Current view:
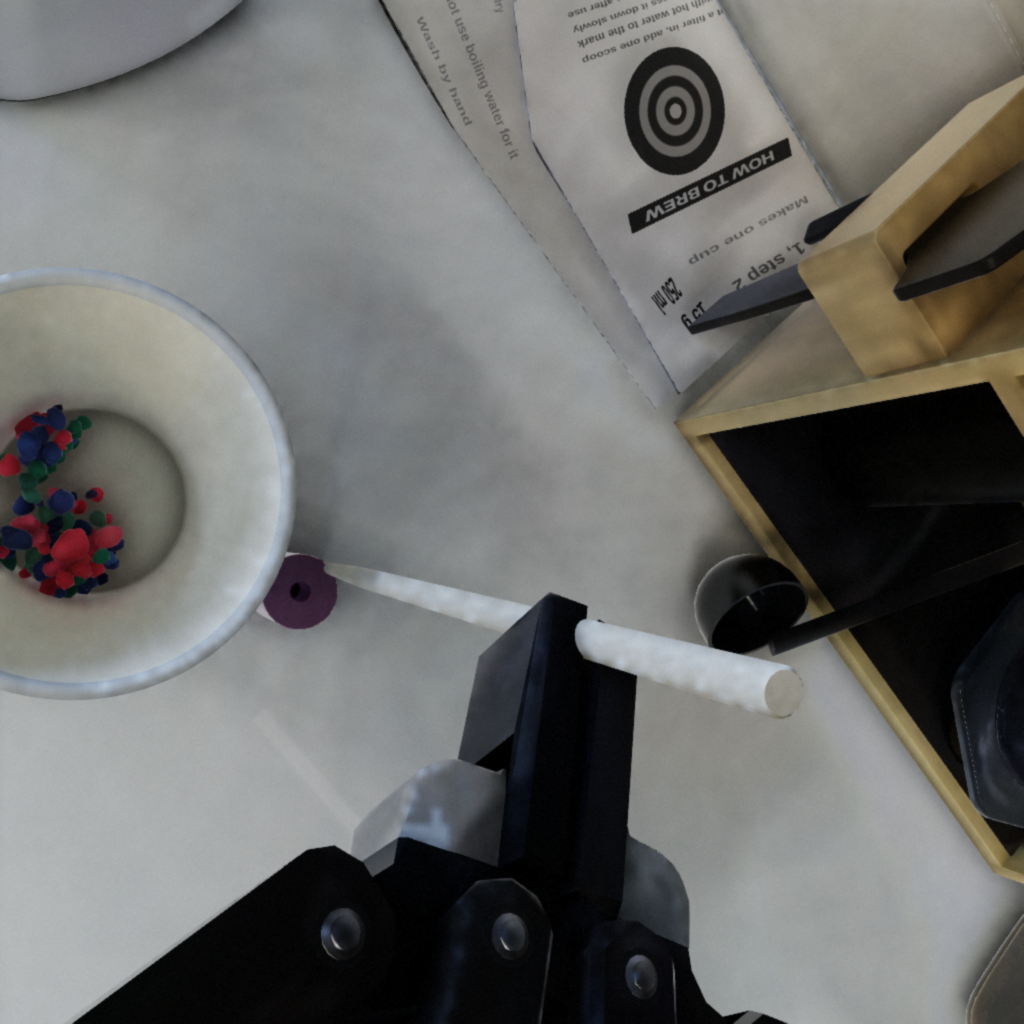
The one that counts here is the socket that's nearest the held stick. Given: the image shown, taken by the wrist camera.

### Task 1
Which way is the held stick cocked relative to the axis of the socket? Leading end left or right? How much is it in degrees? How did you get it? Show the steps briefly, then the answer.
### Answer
Leading end at [328, 568]
50 mm back along its center line: [368, 579]
If it were straight, that would be at [370, 574]
The difference has a component of 1.4 px left
At about 3.95 px/mm, that's 1.4 / 3.95 = 0.4 mm
Its rear end leans asin(0.4 / 50) = 0° that way
Answer: 0°

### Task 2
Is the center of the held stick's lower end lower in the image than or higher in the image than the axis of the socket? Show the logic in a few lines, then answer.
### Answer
Leading end at [328, 568], socket at [300, 591]
Gap along the axis ≈ 6.3 mm
Pushed straight in, it lands at [324, 567]
Its miss has a component of 23.7 px up in the image
Scale that way ≈ 3.35 px/mm
Offset = 23.7 / 3.35 = 7.1 mm
Answer: Higher

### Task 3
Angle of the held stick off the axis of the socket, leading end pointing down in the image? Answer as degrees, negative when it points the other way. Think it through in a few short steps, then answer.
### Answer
Leading end at [328, 568]
50 mm back along its center line: [368, 579]
If it were straight, that would be at [370, 574]
The difference has a component of 4.6 px down in the image
At about 4.03 px/mm, that's 4.6 / 4.03 = 1.1 mm
Its rear end leans asin(1.1 / 50) = 1° that way, so its leading end points up in the image
Answer: -1

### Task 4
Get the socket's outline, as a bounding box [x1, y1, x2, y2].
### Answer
[290, 581, 310, 602]

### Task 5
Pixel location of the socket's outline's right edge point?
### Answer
[310, 591]

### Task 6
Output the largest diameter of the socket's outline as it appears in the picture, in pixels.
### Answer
21

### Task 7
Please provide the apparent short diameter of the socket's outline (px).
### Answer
20

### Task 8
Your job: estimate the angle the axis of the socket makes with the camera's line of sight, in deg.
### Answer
11

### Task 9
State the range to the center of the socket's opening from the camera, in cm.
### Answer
30.7 cm

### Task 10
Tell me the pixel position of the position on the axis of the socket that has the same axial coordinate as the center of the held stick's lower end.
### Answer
[304, 592]

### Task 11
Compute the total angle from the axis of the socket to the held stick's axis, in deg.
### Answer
1
